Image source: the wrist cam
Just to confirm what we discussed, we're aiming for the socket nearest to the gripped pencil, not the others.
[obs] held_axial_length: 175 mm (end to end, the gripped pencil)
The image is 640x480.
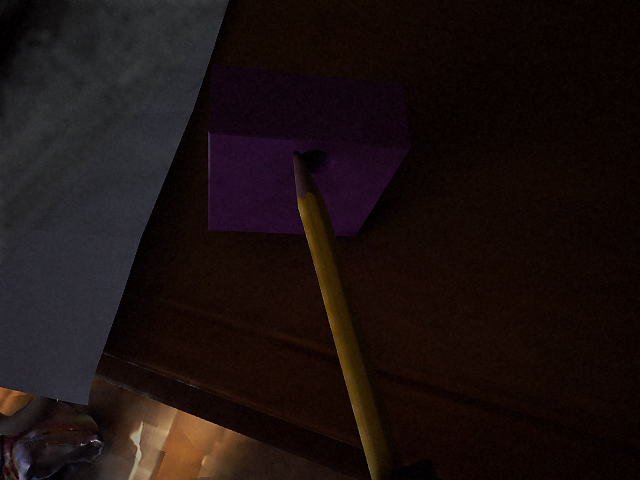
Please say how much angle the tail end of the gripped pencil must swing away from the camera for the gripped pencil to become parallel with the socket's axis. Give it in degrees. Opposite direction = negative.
2.7

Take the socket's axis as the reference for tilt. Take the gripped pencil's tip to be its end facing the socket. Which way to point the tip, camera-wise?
Toward the camera.

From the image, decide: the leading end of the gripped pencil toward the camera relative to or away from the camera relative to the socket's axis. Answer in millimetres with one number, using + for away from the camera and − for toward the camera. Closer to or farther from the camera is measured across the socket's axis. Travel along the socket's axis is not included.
-8.5

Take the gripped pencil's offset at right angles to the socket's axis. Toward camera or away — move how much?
8.5 mm away from the camera.

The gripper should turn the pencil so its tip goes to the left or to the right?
So the tip goes to the right.

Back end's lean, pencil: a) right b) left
a

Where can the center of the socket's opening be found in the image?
[314, 162]

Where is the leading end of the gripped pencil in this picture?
[295, 151]

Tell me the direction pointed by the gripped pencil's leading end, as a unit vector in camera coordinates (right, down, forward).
[-0.24, -0.87, 0.43]

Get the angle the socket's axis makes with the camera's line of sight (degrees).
57.5 degrees

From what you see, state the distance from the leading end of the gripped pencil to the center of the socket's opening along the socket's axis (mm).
1.8 mm

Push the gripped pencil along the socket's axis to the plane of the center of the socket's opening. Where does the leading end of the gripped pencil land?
[295, 146]

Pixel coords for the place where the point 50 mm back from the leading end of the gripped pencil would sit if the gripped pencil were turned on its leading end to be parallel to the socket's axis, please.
[300, 329]

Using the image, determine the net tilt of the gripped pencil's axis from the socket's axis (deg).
12.0 degrees
